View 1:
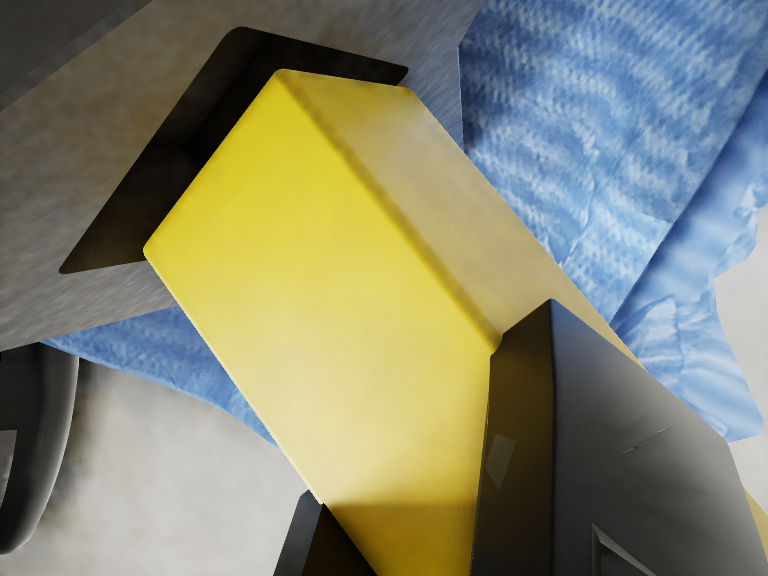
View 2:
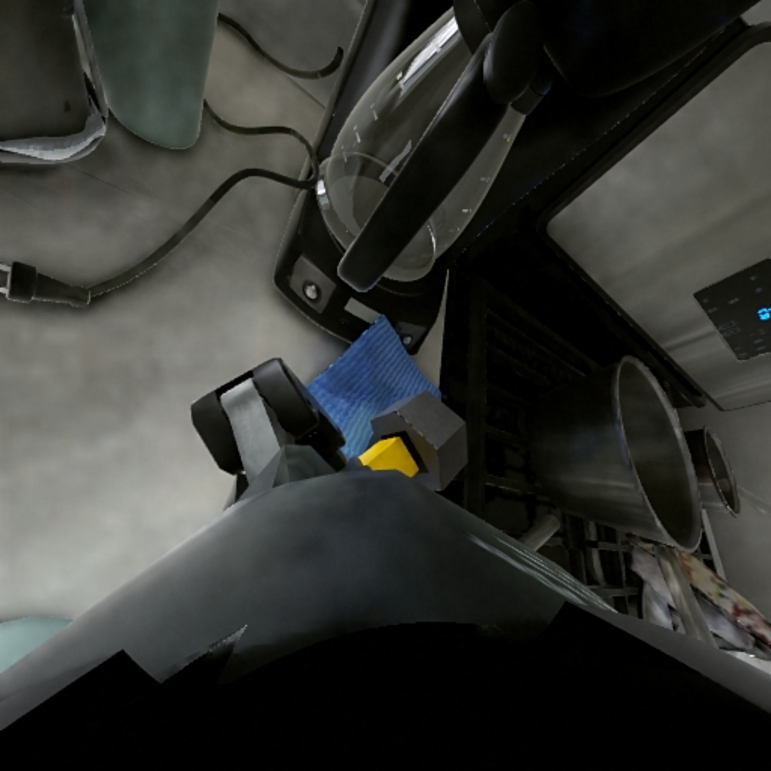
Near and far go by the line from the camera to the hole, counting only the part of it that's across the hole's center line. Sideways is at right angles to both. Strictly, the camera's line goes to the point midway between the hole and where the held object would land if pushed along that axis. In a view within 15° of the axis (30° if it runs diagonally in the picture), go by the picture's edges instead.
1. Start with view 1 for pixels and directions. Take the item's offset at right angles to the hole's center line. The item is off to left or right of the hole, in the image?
Right

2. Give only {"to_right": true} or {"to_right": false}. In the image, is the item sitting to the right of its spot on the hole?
{"to_right": true}

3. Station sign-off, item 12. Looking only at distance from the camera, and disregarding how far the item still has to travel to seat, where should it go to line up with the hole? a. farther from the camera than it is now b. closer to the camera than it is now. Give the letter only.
b

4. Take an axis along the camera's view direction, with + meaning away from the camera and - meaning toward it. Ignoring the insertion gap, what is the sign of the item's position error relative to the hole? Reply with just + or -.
+
